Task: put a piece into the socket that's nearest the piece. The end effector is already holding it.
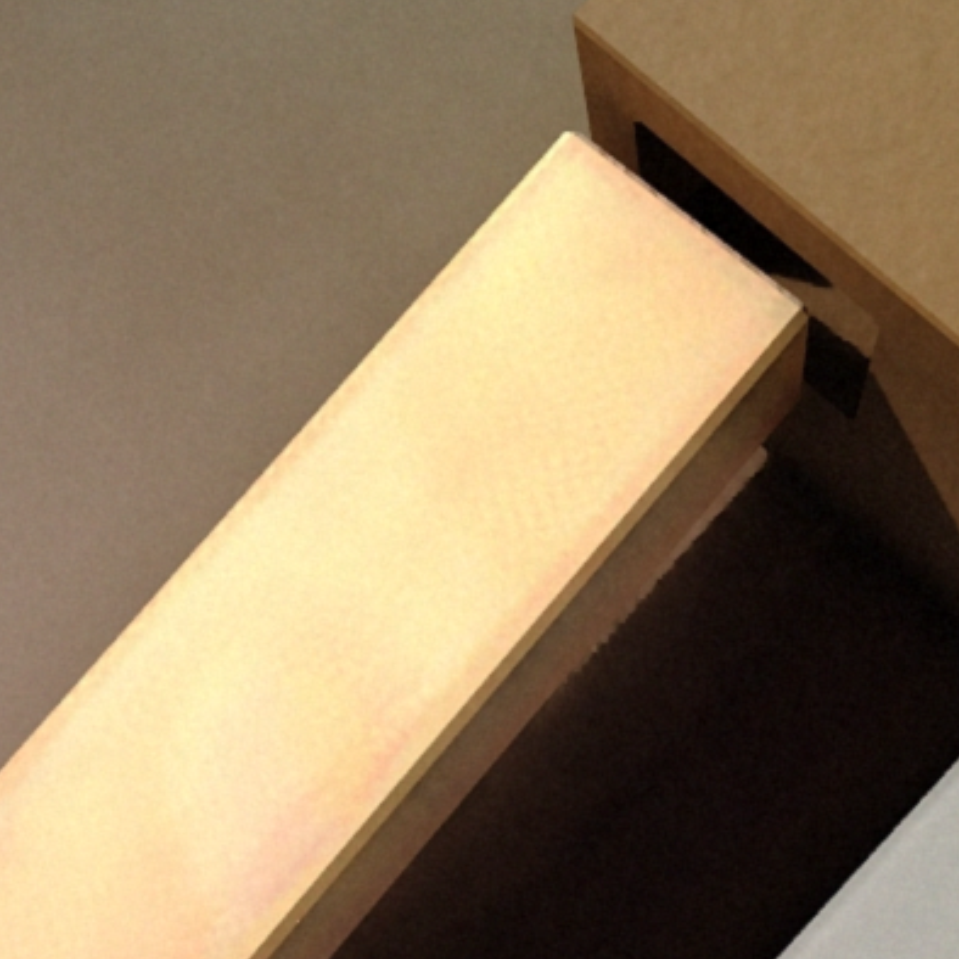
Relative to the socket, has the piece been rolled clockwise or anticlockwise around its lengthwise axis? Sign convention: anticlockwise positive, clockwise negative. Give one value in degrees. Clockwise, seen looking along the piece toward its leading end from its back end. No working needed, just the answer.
-1
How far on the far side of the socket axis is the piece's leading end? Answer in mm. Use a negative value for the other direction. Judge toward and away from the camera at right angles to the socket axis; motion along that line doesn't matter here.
3
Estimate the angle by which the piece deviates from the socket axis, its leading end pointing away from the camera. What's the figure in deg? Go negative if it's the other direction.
-1
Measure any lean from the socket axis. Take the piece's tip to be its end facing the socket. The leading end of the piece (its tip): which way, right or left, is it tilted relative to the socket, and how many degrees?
Left, 4°
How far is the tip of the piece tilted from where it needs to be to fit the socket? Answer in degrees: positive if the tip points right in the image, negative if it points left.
-4°
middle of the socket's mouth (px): (751, 280)
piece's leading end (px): (694, 268)
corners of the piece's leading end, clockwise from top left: (568, 121), (814, 309), (803, 396), (596, 234)
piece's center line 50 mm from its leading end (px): (408, 601)
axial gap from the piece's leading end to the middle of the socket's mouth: 3 mm
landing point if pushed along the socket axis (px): (711, 251)
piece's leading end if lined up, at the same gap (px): (734, 297)
